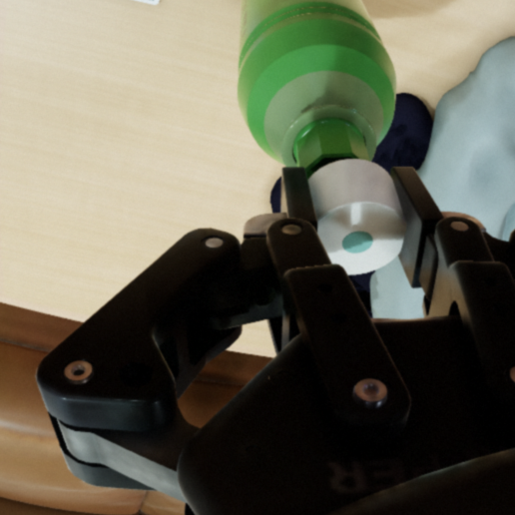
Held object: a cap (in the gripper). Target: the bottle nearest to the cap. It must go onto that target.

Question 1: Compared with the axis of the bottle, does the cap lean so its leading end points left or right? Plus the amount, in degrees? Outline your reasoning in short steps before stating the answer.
Leading end at x=347, y=195
20 mm back along its center line: x=357, y=240
If it were straight, that would be at x=357, y=240
The difference has a component of 0.1 px left
At about 3.47 px/mm, that's 0.1 / 3.47 = 0.0 mm
Its rear end leans asin(0.0 / 20) = 0° that way
Final answer: 0°
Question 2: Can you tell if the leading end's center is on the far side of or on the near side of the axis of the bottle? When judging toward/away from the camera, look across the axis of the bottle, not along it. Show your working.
Leading end at x=347, y=195, bottle at x=336, y=182
Gap along the axis ≈ 5.5 mm
Pushed straight on, it lands at x=345, y=184
Its miss has a component of 3.8 px to the far side
Scale that way ≈ 2.38 px/mm
Offset = 3.8 / 2.38 = 1.6 mm
Final answer: far side
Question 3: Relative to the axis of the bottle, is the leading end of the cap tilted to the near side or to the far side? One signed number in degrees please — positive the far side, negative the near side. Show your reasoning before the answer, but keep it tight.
If it were straight, the cap would be seen about 41° from end-on
It's seen about 42° from end-on
Its rear end leans 42 - 41 = 1° to the far side, so its leading end points to the near side
Final answer: -1
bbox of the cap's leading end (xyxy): [300, 157, 394, 229]
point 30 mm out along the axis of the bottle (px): x=349, y=249
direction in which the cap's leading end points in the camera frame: [-0.04, -0.62, 0.78]
